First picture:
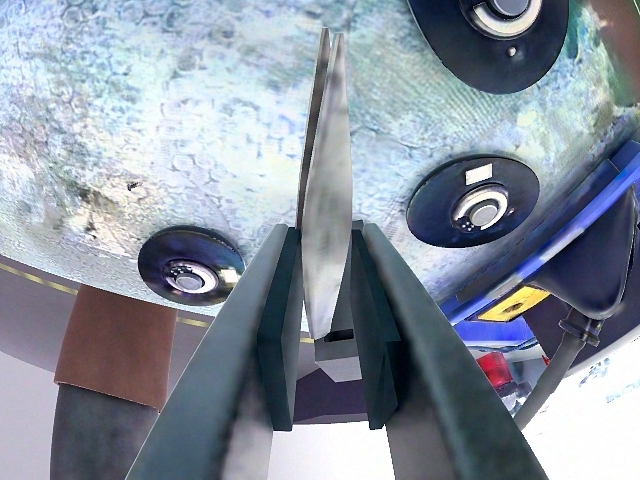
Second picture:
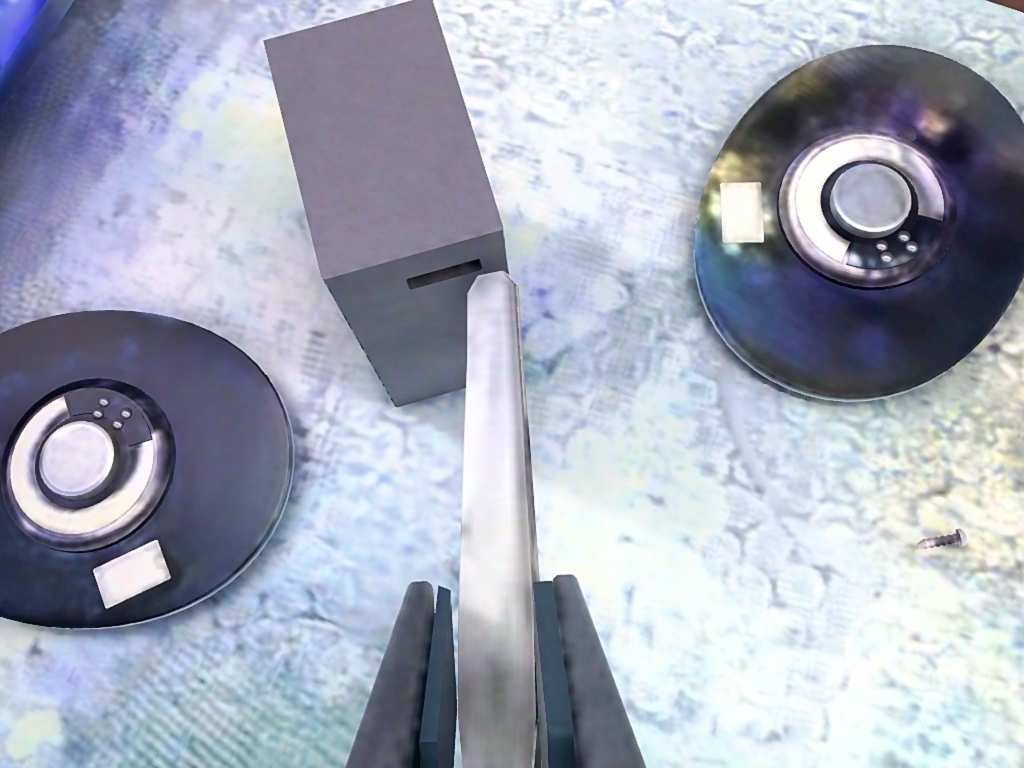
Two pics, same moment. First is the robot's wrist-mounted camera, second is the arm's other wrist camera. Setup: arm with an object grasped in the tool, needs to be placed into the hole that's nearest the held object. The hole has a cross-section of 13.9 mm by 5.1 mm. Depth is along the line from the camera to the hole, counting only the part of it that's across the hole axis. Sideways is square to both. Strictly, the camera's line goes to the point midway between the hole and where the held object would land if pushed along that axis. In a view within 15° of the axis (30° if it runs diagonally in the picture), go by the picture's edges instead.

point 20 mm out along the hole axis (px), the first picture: (329, 319)

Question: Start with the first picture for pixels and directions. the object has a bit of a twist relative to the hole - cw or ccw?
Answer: ccw

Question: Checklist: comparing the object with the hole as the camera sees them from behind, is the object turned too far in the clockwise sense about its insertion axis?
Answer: No
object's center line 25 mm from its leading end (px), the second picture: (495, 407)

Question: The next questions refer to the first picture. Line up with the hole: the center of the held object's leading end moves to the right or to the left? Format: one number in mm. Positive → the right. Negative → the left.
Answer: 7

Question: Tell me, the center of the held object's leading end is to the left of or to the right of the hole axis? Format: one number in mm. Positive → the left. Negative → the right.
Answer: 7
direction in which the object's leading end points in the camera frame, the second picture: [-0.02, -0.95, 0.32]
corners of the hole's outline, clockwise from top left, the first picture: (323, 332), (352, 328), (354, 338), (324, 342)
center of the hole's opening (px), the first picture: (338, 335)
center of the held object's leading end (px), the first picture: (319, 335)

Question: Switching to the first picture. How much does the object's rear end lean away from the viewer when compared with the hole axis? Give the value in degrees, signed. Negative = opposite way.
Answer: -7

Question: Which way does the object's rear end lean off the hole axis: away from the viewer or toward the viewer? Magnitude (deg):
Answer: 7 degrees toward
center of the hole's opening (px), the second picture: (444, 274)
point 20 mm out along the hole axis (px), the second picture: (473, 374)
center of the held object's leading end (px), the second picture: (492, 275)

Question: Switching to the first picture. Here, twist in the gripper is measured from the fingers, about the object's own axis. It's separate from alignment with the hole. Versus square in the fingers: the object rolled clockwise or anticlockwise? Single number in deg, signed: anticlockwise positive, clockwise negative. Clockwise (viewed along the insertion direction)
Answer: 23
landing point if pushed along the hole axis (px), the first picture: (321, 337)
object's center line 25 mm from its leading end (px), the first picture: (320, 313)
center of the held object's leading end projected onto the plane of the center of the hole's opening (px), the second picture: (488, 262)
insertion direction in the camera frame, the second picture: [-0.27, -0.91, 0.30]
